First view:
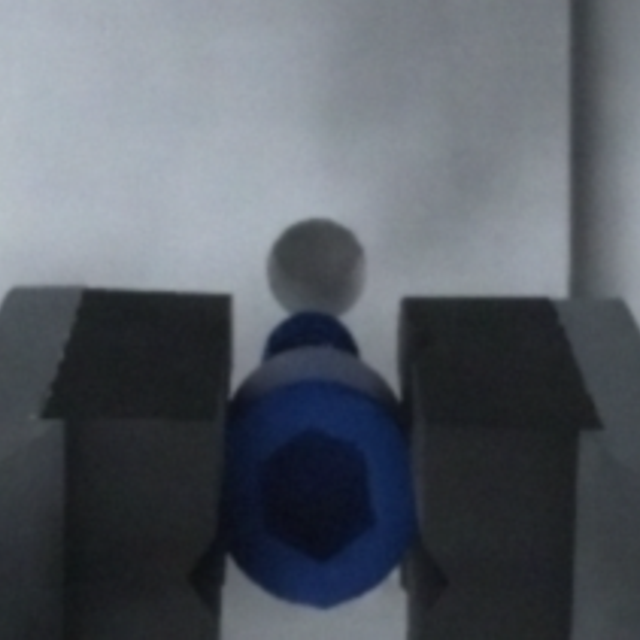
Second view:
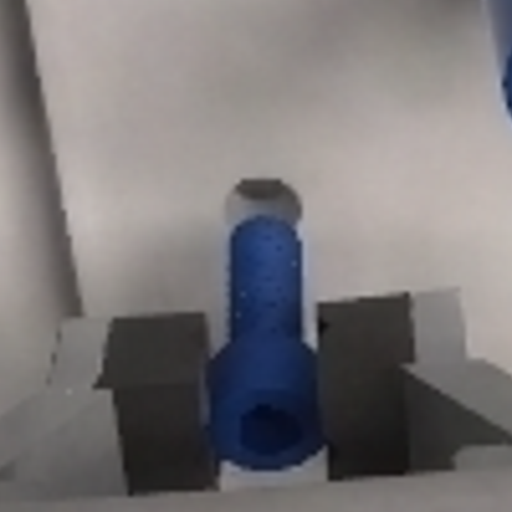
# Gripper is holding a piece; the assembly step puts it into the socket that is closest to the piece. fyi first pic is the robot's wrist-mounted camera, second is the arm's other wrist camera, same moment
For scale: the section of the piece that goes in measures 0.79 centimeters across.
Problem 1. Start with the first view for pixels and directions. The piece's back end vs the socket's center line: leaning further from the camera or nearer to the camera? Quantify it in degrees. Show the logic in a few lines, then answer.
If it were straight, the piece would be seen about 22° from end-on
It's seen about 14° from end-on
Its back end leans 22 - 14 = 8° nearer to the camera, so its leading end points further from the camera
Answer: 8° nearer
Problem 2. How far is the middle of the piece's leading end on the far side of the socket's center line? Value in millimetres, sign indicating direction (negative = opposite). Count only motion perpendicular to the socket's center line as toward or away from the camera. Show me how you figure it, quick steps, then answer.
The first view: leading end at [310, 361], socket at [317, 269]
The second view: leading end at [264, 242], socket at [262, 211]
Let g be the gap along the axis, d the offset away from the first view's camera, and s the offset to the right in the first view
s ≈ -0.6 mm
In the first view it looks 6.8 mm out along the axis: 0.31 g + 0.95 d + 0.01 s = 6.8
In the second view it looks 3.4 mm out along the axis: 0.56 g - 0.83 d + 0.1 s = 3.4
Solving: g = 11.3 mm, d = 3.5 mm
Answer: 3.5
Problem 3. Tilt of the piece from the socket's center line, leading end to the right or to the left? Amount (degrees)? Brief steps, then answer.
Leading end at [310, 361]
20 mm back along its center line: [314, 447]
If it were straight, that would be at [310, 488]
The difference has a component of 4.0 px to the right
At about 15.51 px/mm, that's 4.0 / 15.51 = 0.3 mm
Its back end leans asin(0.3 / 20) = 1° that way, so its leading end points to the left
Answer: 1° left
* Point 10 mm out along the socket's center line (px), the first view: [318, 310]
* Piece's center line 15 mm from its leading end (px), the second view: [266, 340]
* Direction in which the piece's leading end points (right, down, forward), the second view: [0.00, -0.57, 0.82]
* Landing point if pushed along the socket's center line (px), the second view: [263, 185]
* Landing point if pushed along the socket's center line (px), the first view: [310, 309]
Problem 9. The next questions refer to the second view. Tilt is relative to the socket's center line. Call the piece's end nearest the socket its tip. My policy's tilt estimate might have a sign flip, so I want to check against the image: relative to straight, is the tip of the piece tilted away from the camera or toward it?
The tip is tilted toward the camera.
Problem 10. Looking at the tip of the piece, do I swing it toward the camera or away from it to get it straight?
Away
